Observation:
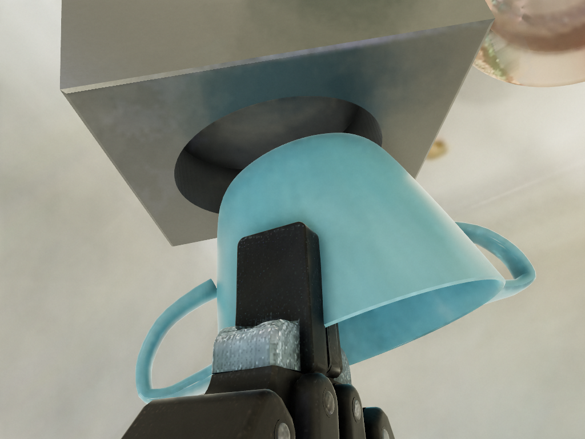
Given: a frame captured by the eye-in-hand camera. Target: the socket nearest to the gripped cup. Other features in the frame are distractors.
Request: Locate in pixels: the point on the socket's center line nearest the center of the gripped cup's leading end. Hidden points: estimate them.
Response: [284, 182]
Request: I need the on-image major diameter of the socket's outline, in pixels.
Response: 212 px
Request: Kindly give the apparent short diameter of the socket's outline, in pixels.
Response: 113 px
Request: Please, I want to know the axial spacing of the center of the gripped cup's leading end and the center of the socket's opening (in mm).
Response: 6.5 mm
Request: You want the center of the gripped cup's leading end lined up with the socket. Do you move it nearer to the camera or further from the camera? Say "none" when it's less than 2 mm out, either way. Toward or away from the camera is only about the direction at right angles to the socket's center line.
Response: Nearer
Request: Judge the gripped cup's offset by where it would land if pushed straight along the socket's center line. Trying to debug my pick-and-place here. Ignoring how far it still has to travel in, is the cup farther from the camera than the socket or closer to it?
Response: Farther
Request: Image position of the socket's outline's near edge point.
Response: [262, 100]
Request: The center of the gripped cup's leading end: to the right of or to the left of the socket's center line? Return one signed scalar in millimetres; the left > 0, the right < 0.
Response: -6.2
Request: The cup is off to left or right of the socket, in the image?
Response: Right
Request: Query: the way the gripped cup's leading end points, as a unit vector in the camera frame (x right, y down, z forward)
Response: [-0.32, -0.85, 0.43]
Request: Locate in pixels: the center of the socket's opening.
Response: [280, 168]
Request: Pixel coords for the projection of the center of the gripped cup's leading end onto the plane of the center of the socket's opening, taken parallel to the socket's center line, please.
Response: [297, 171]
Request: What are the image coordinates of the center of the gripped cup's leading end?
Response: [301, 185]
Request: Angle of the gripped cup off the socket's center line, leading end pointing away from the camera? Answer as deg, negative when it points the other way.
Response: 0.9
